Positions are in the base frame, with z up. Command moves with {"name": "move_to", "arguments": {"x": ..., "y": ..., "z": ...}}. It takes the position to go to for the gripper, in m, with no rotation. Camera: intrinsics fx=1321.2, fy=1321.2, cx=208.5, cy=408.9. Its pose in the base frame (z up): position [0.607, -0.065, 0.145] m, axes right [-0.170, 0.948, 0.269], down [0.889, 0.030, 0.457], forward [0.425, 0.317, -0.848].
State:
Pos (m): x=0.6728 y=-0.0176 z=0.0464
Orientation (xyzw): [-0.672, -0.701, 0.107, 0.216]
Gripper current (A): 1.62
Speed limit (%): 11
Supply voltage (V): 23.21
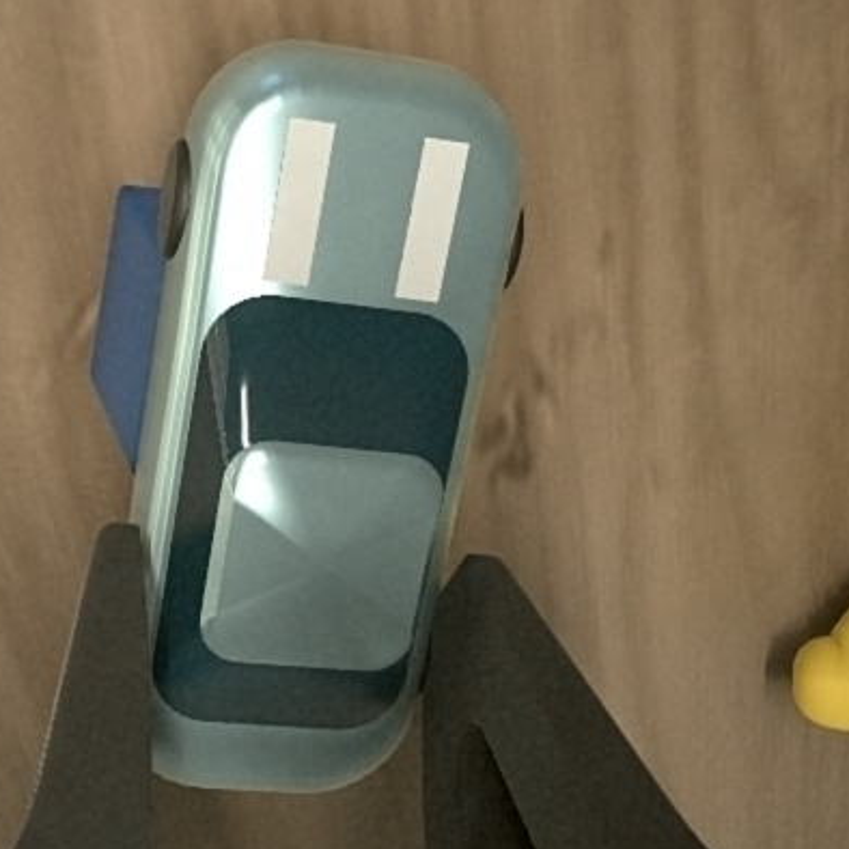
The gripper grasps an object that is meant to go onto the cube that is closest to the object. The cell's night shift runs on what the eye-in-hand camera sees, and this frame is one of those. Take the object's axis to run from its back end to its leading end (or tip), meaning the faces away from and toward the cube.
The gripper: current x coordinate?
0.6728 m
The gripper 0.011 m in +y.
{"name": "move_to", "arguments": {"x": 0.6728, "y": -0.0066, "z": 0.0464}}
